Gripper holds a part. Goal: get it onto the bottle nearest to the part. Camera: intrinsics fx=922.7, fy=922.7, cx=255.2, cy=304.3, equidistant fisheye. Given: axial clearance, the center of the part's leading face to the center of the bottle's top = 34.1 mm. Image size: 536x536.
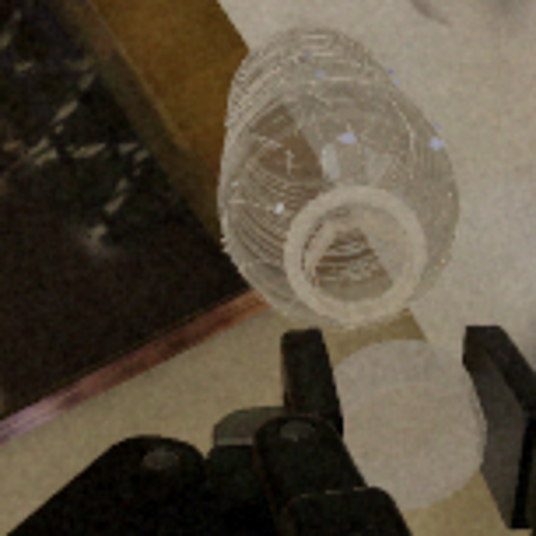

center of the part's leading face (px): [395, 406]
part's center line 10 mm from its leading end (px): [404, 440]
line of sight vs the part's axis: 37°
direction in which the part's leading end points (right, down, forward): [-0.02, -0.50, 0.87]
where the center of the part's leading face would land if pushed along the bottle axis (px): [373, 325]

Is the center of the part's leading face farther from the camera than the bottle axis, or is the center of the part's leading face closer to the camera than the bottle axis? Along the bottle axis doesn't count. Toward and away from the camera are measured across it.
farther

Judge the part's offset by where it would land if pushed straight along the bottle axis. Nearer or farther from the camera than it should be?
farther
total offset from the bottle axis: 11.6 mm
